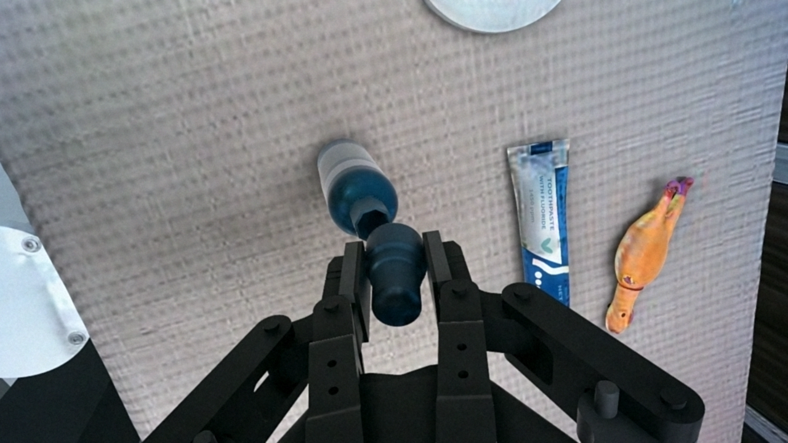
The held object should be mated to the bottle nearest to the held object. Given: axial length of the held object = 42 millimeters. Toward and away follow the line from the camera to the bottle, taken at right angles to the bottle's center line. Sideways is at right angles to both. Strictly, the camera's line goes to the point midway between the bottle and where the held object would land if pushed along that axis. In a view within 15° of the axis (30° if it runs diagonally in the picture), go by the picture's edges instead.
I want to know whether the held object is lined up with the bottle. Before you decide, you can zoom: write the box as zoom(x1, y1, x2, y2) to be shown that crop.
zoom(290, 170, 480, 360)
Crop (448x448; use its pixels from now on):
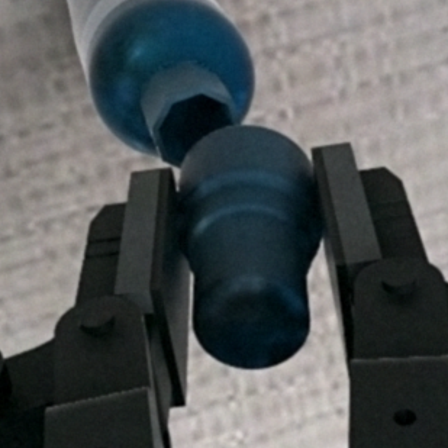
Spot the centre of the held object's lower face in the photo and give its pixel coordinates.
(247, 182)
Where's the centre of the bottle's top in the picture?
(197, 130)
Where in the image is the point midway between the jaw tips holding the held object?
(249, 223)
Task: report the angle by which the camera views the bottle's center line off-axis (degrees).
23°
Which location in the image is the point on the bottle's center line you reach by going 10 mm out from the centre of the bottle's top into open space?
(206, 148)
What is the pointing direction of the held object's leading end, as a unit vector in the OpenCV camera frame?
[-0.04, -0.46, 0.89]
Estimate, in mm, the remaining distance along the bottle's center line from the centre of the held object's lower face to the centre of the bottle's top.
29 mm
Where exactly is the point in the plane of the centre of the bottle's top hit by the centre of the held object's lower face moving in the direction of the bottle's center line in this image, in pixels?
(217, 126)
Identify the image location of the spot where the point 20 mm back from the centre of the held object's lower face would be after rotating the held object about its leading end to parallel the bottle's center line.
(274, 229)
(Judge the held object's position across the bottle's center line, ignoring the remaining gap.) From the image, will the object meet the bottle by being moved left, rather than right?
Yes
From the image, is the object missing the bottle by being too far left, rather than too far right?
No
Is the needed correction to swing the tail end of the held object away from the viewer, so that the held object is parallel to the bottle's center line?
no
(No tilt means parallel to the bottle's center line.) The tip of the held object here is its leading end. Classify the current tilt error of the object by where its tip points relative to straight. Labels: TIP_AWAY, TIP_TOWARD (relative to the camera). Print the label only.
TIP_TOWARD
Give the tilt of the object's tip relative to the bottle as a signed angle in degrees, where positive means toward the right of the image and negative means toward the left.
+12°
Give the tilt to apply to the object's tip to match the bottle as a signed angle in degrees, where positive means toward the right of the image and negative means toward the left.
-12°
